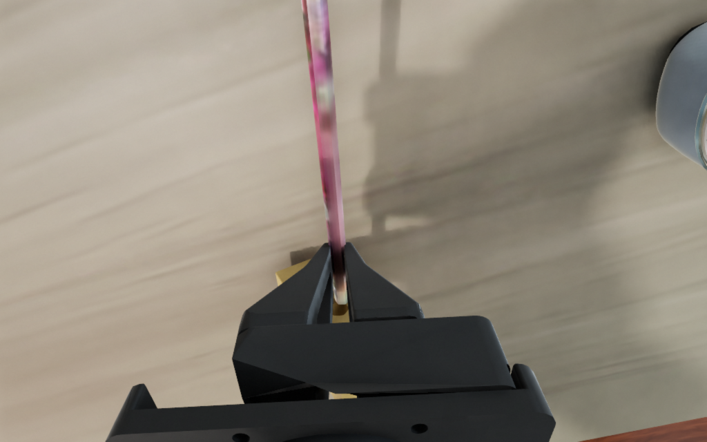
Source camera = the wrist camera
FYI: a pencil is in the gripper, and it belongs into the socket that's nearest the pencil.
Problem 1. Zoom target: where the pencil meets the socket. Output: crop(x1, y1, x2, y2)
crop(280, 230, 380, 330)
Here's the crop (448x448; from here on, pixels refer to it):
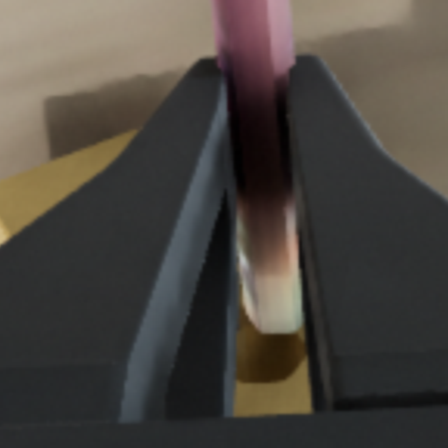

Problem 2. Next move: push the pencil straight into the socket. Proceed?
Not yet. Swing the pencil's tail end 7 degrees farther from the camera, pivoting on its leading end. Shift the pencil 0.22 cm left and 0.32 cm closer to the camera. Then slide it straight in.
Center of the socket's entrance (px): [264, 353]
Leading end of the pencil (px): [279, 311]
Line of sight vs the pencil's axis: 39 degrees
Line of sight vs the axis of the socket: 44 degrees
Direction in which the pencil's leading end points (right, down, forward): [0.04, 0.76, 0.65]
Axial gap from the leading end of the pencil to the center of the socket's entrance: 0.30 cm
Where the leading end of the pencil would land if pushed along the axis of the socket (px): [281, 330]
